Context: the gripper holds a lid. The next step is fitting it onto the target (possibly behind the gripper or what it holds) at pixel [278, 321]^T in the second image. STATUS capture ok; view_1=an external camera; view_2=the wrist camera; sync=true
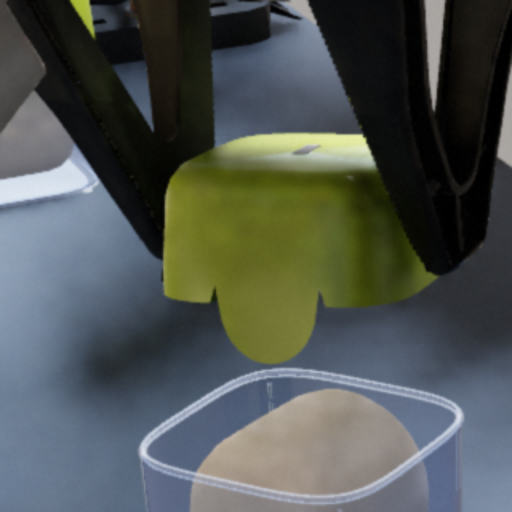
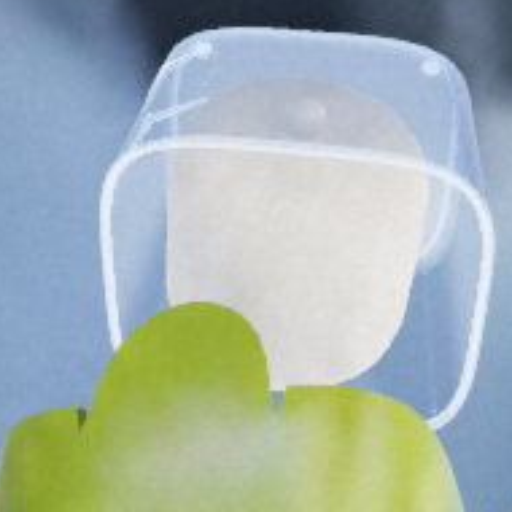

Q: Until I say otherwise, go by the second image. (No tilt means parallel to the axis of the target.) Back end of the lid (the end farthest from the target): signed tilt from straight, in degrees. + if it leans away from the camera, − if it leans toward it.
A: 8°
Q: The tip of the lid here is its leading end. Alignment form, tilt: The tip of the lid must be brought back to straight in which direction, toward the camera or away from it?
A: The tip must be brought back 8° away from the camera.
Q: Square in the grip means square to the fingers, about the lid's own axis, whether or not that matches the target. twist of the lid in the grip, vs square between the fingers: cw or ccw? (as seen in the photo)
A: ccw
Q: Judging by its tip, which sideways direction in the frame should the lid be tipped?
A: Right
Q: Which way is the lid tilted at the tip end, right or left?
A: Left
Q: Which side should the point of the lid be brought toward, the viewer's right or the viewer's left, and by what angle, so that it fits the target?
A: The viewer's right, 5°
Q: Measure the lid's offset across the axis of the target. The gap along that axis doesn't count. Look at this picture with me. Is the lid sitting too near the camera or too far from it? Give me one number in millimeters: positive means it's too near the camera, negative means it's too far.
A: -2.4 mm
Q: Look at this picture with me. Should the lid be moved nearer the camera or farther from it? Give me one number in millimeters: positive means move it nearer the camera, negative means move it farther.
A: +2.4 mm
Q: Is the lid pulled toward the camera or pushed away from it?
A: pushed
